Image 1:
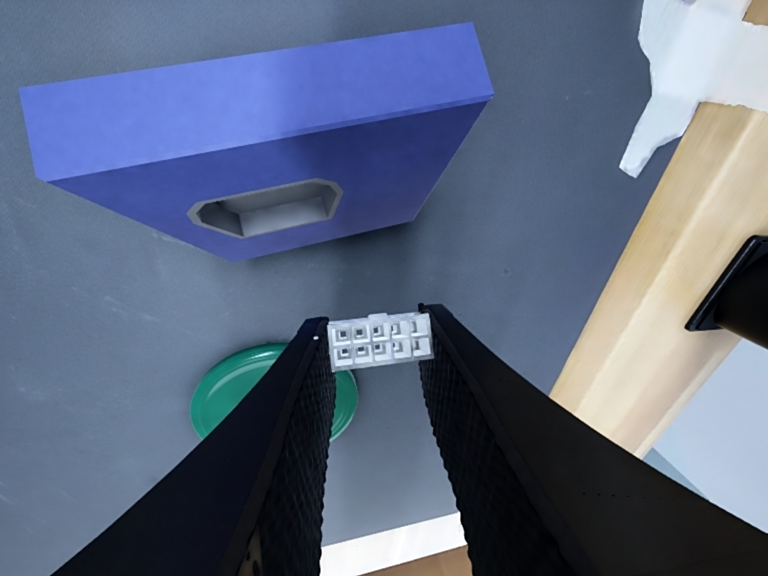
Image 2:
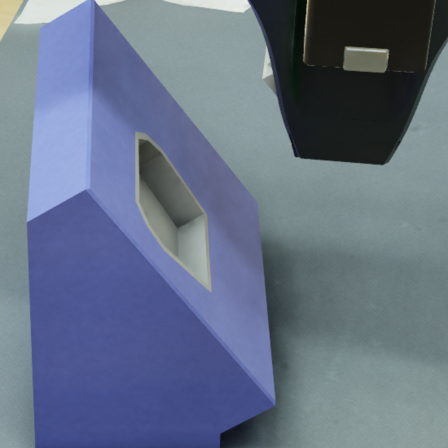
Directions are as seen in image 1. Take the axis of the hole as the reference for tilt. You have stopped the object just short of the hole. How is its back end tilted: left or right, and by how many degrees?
Left, 9°
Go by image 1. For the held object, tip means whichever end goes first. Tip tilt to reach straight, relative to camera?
2° toward the camera.
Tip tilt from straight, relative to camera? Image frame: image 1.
2° away from the camera.
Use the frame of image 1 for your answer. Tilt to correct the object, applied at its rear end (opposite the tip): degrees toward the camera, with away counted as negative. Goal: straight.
-2°
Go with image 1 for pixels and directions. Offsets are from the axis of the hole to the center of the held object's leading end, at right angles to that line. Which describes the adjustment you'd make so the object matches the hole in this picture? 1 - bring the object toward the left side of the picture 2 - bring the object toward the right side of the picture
1
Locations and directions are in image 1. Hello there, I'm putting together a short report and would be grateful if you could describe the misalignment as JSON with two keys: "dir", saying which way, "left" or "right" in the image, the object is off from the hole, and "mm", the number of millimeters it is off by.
{"dir": "right", "mm": 17.9}
